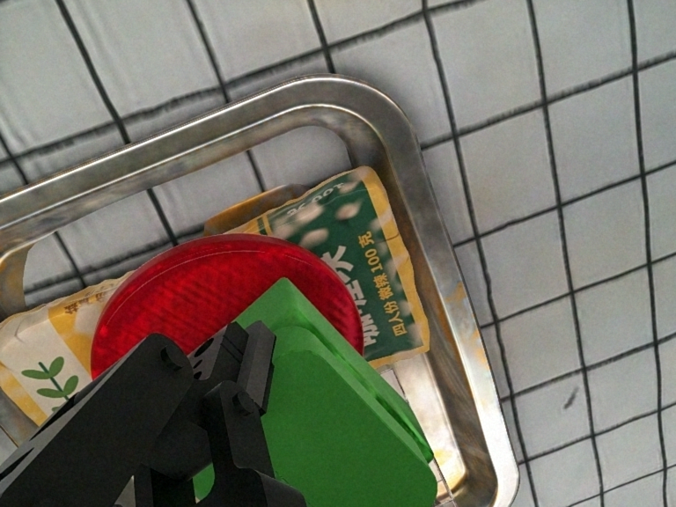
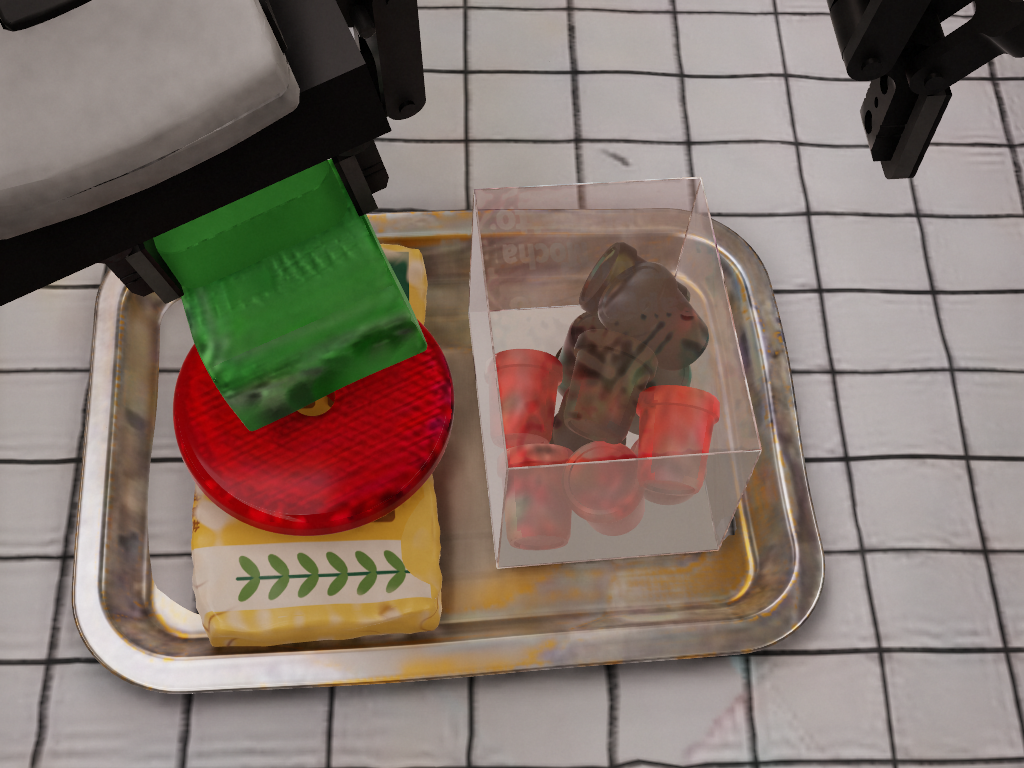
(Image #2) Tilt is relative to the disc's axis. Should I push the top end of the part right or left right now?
Right

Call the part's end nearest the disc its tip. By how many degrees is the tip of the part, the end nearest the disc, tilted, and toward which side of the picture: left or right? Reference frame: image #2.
14° to the right

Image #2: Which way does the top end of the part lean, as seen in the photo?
Left

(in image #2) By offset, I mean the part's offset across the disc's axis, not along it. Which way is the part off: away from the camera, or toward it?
away

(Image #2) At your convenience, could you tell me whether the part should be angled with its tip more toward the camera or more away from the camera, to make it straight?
Away

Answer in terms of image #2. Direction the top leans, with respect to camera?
Away from the camera.

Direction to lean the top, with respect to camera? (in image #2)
Toward the camera.

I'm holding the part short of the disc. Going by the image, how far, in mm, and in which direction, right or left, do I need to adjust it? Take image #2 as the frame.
4 mm, left

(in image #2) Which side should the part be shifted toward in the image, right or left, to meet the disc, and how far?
Left, 4 mm

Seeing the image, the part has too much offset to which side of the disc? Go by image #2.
The right
